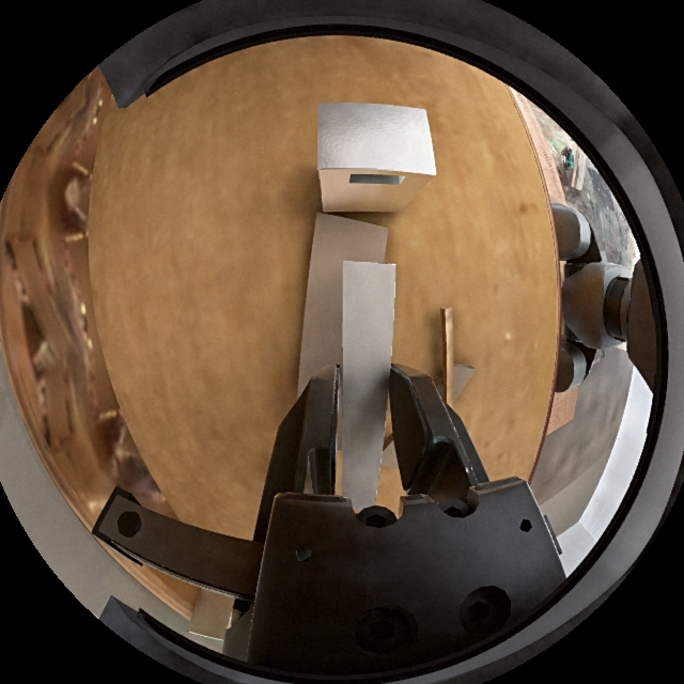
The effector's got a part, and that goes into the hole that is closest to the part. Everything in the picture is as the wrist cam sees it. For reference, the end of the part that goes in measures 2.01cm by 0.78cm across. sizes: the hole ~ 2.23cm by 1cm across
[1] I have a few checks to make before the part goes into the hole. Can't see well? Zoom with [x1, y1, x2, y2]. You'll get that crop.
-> [230, 100, 630, 500]
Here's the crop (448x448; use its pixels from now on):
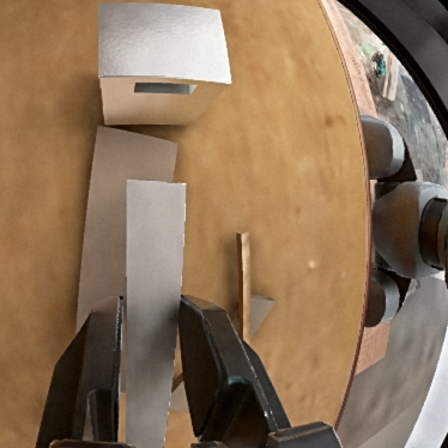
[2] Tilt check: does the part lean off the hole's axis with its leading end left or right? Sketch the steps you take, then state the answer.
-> Leading end at (156, 181)
50 mm back along its center line: (151, 317)
If it were straight, that would be at (158, 318)
The difference has a component of 7.5 px left
At about 2.64 px/mm, that's 7.5 / 2.64 = 2.8 mm
Its tail end leans asin(2.8 / 50) = 3° that way, so its leading end points right
Answer: right
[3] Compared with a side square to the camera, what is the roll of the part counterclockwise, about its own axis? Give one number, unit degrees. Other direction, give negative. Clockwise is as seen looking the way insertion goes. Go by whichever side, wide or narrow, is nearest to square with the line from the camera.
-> 3
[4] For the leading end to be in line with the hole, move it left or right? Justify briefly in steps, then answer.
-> Leading end at (156, 181), hole at (164, 88)
Gap along the axis ≈ 36.4 mm
Pushed straight in, it lands at (152, 85)
Its miss has a component of 11.7 px left
Scale that way ≈ 2.74 px/mm
Offset = 11.7 / 2.74 = 4.3 mm
Answer: right
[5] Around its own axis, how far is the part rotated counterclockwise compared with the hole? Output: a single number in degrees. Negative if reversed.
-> 11
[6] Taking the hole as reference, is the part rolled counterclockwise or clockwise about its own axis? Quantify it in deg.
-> counterclockwise, 11°
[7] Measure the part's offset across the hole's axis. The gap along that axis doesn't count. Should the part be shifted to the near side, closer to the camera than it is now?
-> No
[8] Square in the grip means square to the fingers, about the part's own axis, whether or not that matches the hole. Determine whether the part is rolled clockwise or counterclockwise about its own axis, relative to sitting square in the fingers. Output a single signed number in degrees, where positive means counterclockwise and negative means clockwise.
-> 8
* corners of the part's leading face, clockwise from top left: (126, 179), (186, 181), (185, 183), (130, 181)
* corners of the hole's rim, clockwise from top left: (135, 82), (197, 85), (190, 94), (133, 92)
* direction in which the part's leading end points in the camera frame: [0.02, -0.97, -0.23]
